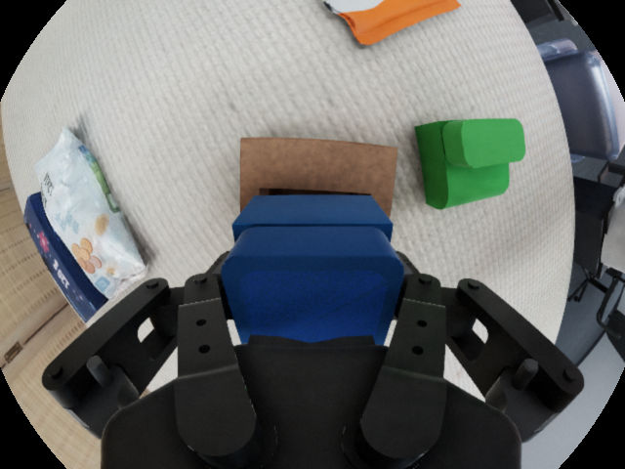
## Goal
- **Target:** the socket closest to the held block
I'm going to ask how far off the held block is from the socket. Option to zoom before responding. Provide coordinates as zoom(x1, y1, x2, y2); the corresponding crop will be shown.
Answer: zoom(180, 140, 420, 380)
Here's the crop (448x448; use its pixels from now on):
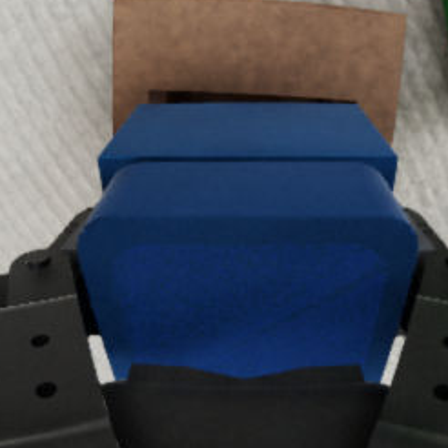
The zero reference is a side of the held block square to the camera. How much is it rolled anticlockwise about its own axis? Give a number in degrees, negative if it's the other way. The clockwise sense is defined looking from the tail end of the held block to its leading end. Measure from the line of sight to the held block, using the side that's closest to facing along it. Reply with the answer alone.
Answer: 0.2
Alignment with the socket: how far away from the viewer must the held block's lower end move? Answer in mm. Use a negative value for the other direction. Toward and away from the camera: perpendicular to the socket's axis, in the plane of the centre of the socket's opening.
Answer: 0.3
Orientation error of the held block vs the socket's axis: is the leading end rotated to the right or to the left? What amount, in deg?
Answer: 1.3° right
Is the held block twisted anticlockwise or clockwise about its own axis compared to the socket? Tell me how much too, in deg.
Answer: 3.5° anticlockwise
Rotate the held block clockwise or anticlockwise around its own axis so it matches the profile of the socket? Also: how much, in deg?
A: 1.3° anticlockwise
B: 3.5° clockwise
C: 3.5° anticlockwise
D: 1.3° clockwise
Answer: B
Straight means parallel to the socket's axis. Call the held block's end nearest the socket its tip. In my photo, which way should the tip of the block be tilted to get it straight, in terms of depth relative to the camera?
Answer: Away from the camera
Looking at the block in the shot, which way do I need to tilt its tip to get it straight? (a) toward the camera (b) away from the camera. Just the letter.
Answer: b
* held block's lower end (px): (248, 201)
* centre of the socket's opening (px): (247, 193)
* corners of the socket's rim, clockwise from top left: (148, 89), (357, 101), (331, 280), (152, 273)
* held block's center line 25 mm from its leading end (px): (248, 248)
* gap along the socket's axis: 7.3 mm
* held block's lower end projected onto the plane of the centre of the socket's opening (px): (247, 192)
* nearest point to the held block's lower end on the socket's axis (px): (248, 202)
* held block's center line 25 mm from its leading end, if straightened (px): (249, 238)
